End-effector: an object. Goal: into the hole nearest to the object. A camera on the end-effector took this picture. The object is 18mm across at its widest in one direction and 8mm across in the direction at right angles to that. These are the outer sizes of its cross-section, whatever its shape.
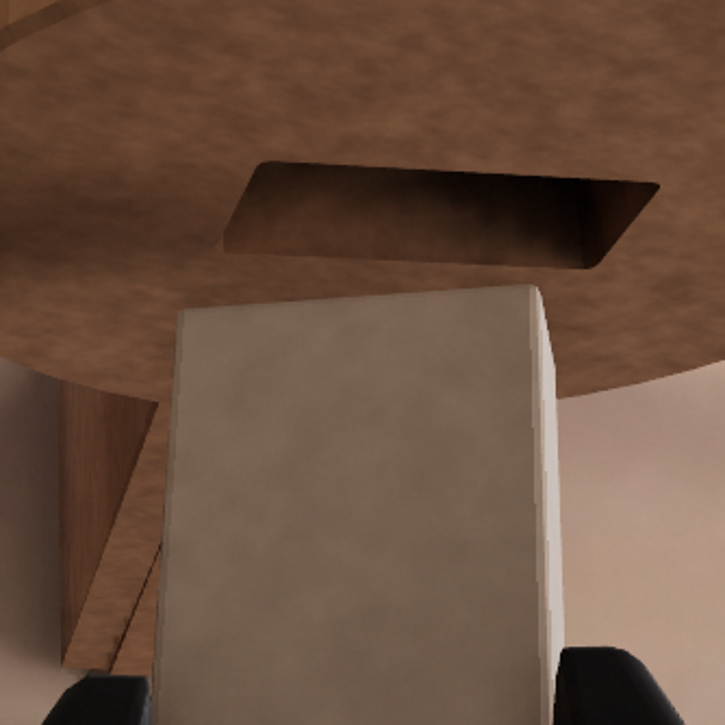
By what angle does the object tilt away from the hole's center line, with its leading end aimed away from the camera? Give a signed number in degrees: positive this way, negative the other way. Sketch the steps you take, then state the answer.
If it were straight, the object would be seen about 68° from end-on
It's seen about 58° from end-on
Its tail end leans 68 - 58 = 10° nearer to the camera, so its leading end points further from the camera
Answer: 10
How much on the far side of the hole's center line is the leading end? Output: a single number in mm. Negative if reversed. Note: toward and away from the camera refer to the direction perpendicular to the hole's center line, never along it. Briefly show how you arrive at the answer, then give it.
Leading end at [367, 335], hole at [435, 218]
Gap along the axis ≈ 6.4 mm
Pushed straight in, it lands at [359, 219]
Its miss has a component of 3.9 px nearer to the camera
Scale that way ≈ 8.1 px/mm
Offset = 3.9 / 8.1 = 0.5 mm
Answer: -0.5
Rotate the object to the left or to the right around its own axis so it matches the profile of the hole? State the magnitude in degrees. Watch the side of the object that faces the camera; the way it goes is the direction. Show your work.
Across its leading end, its midline runs from [191, 348] to [547, 323]
Matched to the hole, that would run from [191, 309] to [540, 361]
So it's rolled about 23° to the left
Answer: 23° right
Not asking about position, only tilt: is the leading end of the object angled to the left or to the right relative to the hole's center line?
Right
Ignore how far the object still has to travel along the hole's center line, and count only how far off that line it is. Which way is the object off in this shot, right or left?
It's off to the left.
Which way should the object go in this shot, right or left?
It should go right.
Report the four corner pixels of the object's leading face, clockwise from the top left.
[175, 305], [539, 279], [555, 365], [207, 388]
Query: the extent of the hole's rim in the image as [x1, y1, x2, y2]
[213, 160, 664, 270]
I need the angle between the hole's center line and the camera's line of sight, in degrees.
66
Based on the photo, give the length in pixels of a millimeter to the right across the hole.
19.5
